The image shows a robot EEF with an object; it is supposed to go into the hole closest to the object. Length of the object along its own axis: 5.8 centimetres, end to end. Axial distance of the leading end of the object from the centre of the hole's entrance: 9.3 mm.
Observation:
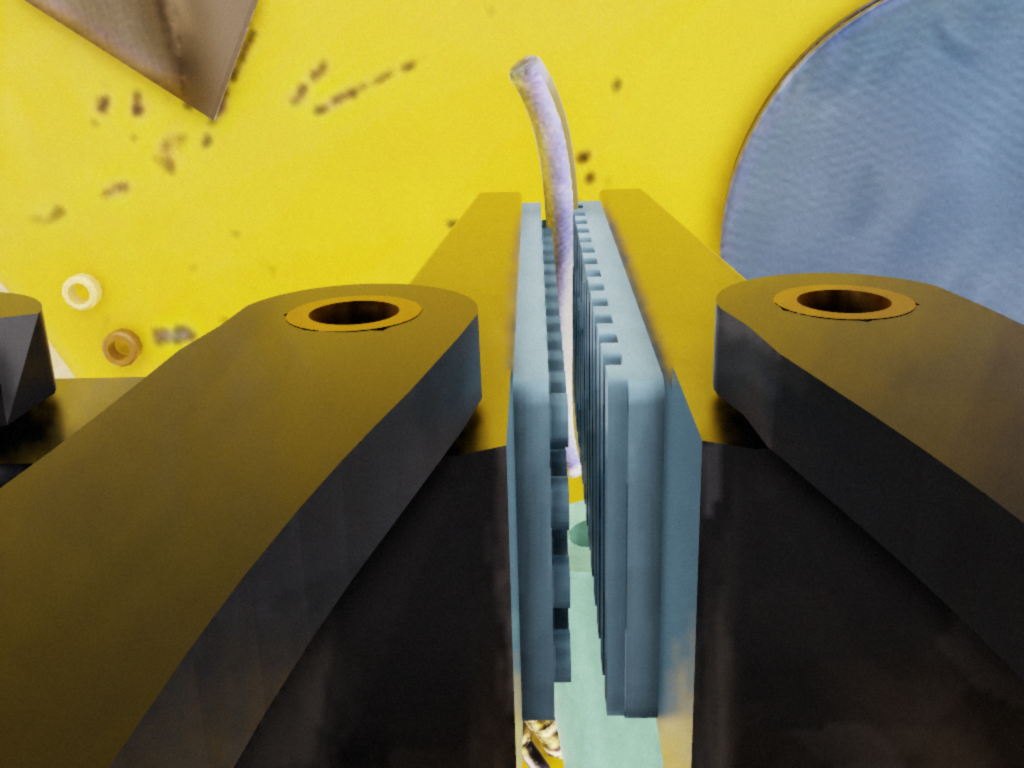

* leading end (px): (573, 470)
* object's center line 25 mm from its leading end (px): (564, 327)
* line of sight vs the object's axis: 40 deg
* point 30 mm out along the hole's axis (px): (568, 314)
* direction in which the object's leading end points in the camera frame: [0.08, 0.70, 0.71]
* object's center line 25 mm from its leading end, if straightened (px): (543, 284)
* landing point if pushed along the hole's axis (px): (583, 534)

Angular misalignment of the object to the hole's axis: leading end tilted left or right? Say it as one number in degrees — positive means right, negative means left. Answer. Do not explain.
-4

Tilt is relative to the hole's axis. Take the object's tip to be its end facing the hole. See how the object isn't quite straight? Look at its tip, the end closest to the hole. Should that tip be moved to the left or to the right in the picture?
Right

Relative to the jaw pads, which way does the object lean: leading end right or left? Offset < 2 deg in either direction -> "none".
right

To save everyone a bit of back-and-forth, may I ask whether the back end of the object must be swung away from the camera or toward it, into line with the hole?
Away

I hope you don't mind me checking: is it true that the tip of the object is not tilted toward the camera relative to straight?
Yes
